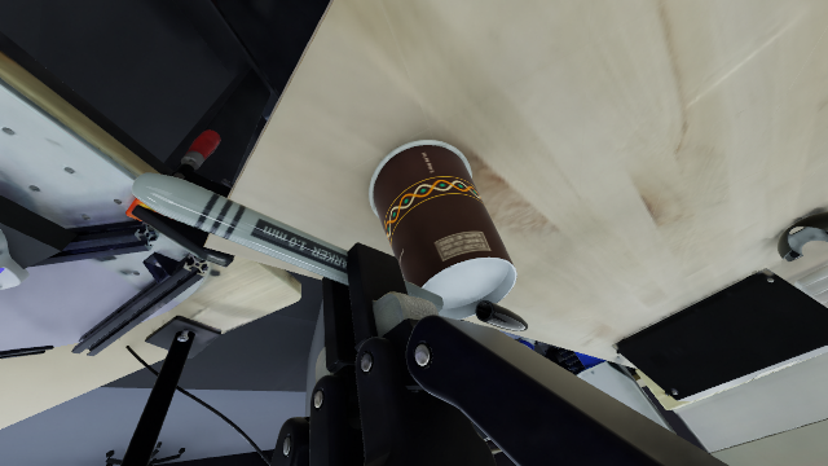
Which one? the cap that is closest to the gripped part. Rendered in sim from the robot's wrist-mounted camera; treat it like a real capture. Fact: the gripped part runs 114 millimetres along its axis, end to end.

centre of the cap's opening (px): (484, 310)
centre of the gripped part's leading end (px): (436, 304)
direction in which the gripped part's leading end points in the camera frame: [0.72, 0.42, 0.55]
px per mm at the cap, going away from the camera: 1.4
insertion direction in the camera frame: [0.71, 0.39, 0.58]
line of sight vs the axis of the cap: 35°
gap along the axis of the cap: 4.45 cm
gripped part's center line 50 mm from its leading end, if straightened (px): (349, 273)
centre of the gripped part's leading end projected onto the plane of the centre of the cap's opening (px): (487, 322)

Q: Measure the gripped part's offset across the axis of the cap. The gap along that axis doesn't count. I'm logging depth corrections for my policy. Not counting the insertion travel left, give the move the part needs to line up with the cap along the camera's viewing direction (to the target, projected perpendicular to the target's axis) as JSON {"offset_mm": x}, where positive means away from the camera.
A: {"offset_mm": 4.2}

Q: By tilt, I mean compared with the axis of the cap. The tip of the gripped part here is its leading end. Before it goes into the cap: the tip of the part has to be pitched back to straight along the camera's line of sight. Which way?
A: Away from the lens

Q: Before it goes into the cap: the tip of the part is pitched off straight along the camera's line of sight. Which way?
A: Toward the lens

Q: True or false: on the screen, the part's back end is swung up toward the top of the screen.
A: True

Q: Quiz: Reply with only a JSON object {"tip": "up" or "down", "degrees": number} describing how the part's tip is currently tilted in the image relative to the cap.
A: {"tip": "down", "degrees": 2}
